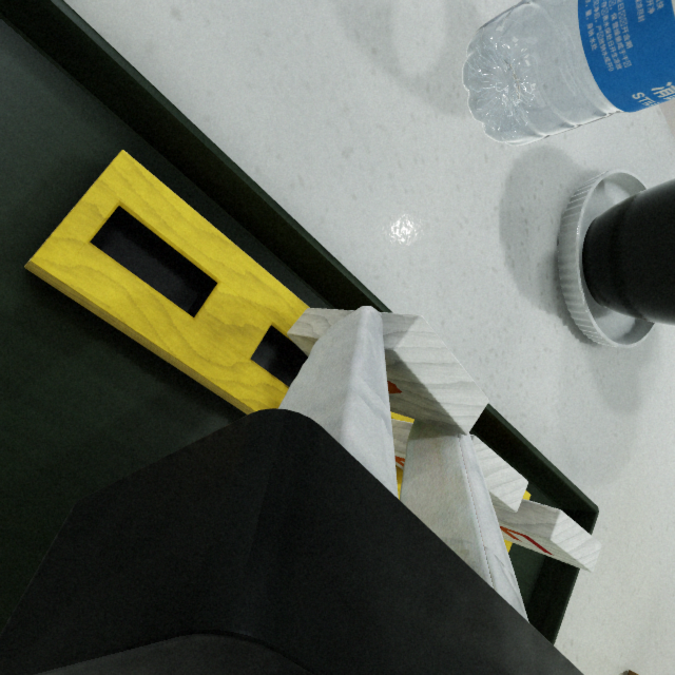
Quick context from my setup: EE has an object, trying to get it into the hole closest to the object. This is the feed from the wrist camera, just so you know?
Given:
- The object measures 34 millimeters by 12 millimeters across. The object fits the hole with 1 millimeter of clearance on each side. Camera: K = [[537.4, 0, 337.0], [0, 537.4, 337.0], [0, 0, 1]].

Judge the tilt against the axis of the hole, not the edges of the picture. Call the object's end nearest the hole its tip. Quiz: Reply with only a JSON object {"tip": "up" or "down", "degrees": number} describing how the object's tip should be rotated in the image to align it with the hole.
{"tip": "down", "degrees": 4.3}
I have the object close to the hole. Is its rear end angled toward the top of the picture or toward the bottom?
Bottom
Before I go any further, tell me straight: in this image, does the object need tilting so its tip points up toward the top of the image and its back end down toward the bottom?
No
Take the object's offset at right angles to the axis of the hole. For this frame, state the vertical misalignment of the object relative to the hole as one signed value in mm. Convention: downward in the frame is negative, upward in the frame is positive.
+6 mm
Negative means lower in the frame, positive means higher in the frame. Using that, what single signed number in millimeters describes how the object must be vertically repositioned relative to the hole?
-6 mm
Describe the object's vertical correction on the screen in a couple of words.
Move it down
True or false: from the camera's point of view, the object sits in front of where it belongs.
False
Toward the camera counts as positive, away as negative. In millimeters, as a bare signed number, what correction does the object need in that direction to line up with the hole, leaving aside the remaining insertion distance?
5
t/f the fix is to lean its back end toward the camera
false
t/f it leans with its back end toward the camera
true
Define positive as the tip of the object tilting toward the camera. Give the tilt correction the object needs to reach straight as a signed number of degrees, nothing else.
2.5
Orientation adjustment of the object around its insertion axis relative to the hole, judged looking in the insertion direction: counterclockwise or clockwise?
counterclockwise
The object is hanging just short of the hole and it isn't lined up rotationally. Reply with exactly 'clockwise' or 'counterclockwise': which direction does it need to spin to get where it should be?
counterclockwise
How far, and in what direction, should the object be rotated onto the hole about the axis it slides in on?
6.9 degrees counterclockwise
